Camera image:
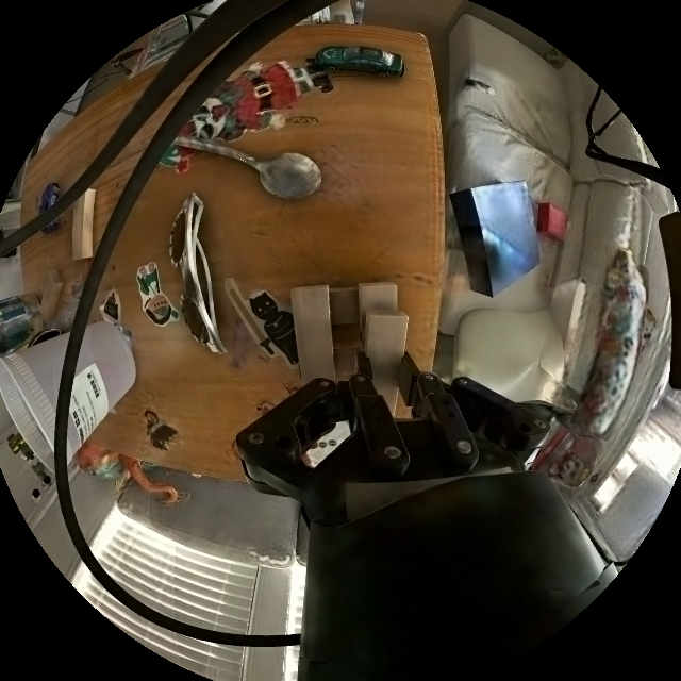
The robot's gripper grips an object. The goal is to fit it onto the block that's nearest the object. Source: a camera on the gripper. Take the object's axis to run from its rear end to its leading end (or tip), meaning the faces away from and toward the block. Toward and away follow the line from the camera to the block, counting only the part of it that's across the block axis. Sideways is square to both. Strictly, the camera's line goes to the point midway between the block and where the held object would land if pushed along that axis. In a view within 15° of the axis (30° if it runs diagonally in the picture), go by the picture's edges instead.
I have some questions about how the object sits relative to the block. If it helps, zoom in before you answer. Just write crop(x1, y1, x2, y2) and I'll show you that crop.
crop(270, 250, 500, 480)
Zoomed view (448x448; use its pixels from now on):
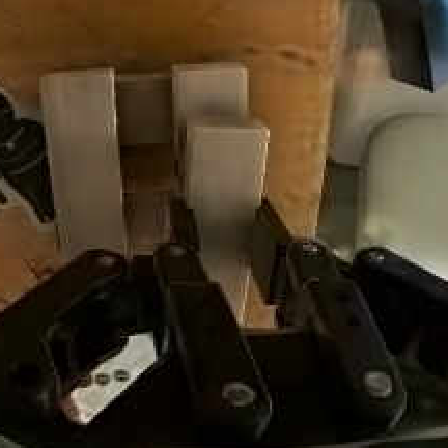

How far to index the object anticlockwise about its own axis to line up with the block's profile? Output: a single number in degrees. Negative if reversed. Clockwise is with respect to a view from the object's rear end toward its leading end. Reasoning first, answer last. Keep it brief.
Across its leading end, its midline runs from (180, 217) to (246, 218)
Matched to the block, that would run from (180, 219) to (247, 215)
So it's rolled about 5° clockwise
=> 5

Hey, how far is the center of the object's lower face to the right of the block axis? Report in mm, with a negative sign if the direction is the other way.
-6.0

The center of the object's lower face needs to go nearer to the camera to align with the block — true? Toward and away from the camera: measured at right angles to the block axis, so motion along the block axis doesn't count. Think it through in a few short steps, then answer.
Leading end at (214, 217), block at (213, 174)
Gap along the axis ≈ 2.6 mm
Pushed straight on, it lands at (213, 214)
Its miss has a component of 36.7 px further from the camera
Scale that way ≈ 2.52 px/mm
Offset = 36.7 / 2.52 = 14.6 mm
=> yes
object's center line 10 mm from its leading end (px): (218, 230)
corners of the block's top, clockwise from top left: (174, 69), (248, 66), (244, 263), (180, 268)
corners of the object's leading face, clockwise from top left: (187, 115), (258, 118), (234, 301), (174, 302)
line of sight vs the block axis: 23 deg
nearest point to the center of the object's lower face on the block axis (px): (214, 177)
